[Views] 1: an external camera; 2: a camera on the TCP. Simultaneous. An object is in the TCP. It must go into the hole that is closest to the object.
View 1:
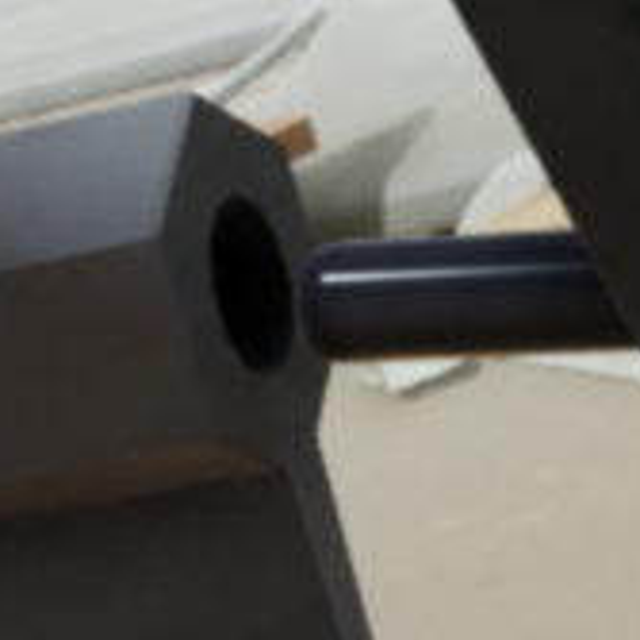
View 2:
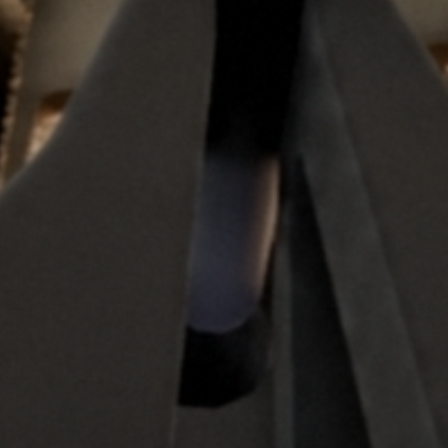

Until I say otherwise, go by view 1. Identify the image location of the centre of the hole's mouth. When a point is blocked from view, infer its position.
(252, 285)
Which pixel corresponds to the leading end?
(312, 304)
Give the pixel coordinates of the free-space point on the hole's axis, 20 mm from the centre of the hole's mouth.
(552, 223)
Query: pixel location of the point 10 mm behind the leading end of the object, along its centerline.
(465, 296)
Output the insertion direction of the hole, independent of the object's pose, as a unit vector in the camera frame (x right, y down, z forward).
[-0.89, 0.17, 0.43]
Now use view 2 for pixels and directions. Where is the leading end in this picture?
(210, 300)
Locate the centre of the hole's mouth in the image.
(201, 342)
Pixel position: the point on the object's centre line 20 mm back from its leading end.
(233, 139)
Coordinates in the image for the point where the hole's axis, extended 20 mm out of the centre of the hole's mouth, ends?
(217, 220)
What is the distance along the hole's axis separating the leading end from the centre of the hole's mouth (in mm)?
4
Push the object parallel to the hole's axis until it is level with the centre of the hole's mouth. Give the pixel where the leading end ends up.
(207, 321)
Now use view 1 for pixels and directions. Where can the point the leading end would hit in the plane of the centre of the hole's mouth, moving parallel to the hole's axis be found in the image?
(258, 315)
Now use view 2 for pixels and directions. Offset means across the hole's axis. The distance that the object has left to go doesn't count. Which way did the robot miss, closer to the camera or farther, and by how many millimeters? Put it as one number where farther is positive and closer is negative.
+2 mm
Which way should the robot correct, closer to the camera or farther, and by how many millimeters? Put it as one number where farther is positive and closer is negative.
-2 mm
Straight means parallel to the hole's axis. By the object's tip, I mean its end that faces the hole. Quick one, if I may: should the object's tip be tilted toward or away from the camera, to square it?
Away
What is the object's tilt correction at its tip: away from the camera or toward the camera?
The tip needs 8° away from the camera.
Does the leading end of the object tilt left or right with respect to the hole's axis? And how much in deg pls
0°
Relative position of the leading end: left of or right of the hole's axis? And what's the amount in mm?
0 mm
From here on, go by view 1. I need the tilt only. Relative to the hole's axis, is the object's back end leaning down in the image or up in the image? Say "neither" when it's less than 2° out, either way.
Down
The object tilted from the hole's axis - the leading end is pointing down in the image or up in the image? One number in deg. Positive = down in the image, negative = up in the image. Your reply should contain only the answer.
-8
